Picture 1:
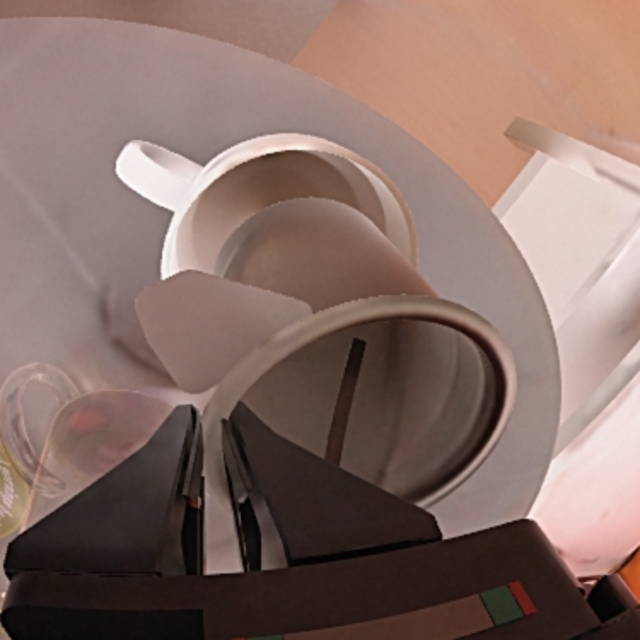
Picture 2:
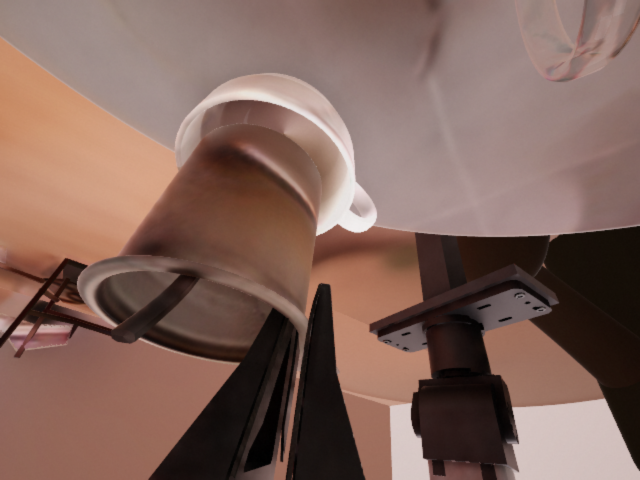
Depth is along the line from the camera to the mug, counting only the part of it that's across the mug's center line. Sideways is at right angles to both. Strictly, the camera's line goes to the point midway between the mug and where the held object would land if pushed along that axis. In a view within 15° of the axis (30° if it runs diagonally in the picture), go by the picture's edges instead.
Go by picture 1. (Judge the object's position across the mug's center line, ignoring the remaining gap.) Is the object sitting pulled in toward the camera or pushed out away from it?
Pushed out away from the camera, 4.3 mm.
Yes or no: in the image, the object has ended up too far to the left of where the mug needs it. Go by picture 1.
No
